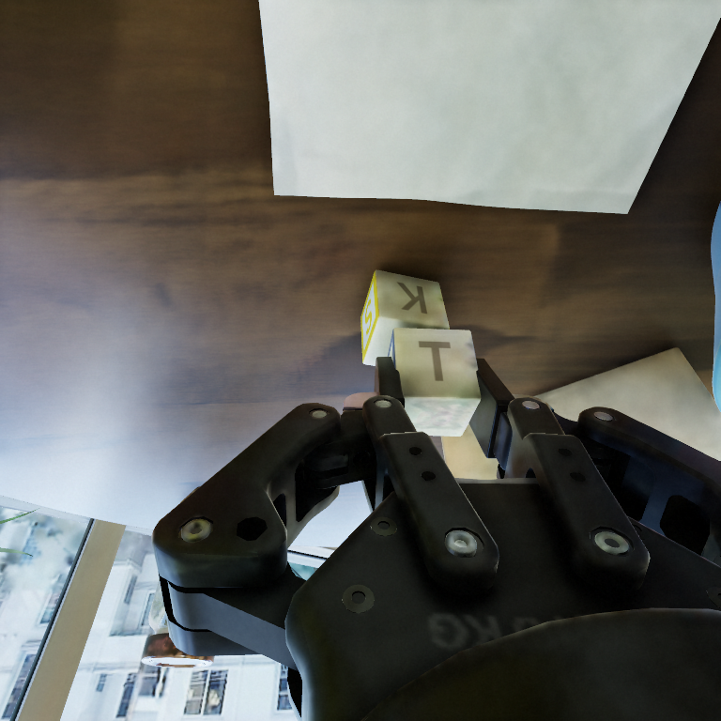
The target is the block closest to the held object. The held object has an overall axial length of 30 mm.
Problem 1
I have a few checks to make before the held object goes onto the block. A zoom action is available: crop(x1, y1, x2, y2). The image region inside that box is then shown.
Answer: crop(340, 250, 550, 460)
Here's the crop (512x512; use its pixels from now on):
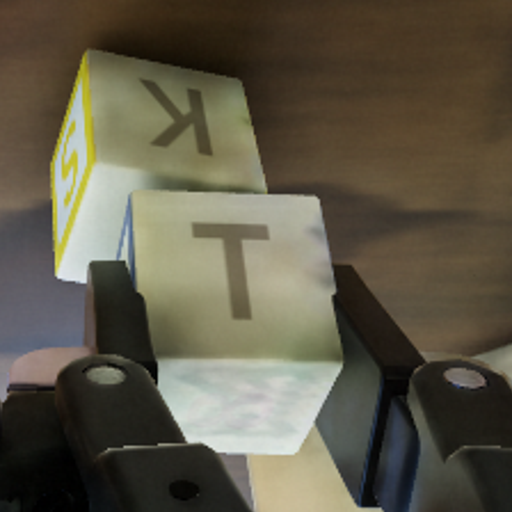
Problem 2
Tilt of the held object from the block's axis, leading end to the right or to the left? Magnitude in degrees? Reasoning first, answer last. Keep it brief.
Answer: Leading end at (206, 247)
30 mm back along its center line: (225, 408)
If it were straight, that would be at (228, 396)
The difference has a component of 4.3 px to the left
At about 6.8 px/mm, that's 4.3 / 6.8 = 0.6 mm
Its tail end leans asin(0.6 / 30) = 1° that way, so its leading end points to the right
So: 1° right
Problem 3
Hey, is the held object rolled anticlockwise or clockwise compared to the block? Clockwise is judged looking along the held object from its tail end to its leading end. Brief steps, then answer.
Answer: Across its leading end, its midline runs from (117, 244) to (295, 250)
Matched to the block, that would run from (120, 236) to (291, 258)
So it's rolled about 9° anticlockwise
So: anticlockwise
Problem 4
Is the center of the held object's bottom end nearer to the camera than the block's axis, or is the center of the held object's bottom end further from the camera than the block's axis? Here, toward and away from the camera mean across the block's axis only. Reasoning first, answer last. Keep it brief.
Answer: Leading end at (206, 247), block at (157, 238)
Gap along the axis ≈ 1.8 mm
Pushed straight on, it lands at (205, 239)
Its miss has a component of 6.6 px further from the camera
Scale that way ≈ 4.08 px/mm
Offset = 6.6 / 4.08 = 1.6 mm
So: further
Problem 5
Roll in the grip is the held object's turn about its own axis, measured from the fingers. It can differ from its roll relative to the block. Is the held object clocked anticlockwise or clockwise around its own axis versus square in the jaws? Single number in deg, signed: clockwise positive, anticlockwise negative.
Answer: 1
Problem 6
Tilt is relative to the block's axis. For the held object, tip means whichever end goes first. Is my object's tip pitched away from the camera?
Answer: No.
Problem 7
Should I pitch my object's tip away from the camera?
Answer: Yes.
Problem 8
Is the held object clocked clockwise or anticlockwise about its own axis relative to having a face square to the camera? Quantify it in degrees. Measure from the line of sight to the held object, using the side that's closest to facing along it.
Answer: 15° clockwise
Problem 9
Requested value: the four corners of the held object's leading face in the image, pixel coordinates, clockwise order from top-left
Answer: (129, 185), (320, 193), (274, 301), (107, 295)
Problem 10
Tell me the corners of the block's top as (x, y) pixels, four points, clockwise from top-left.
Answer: (94, 161), (272, 190), (212, 305), (52, 283)
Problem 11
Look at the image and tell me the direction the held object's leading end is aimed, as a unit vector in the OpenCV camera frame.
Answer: [-0.01, -0.81, 0.58]
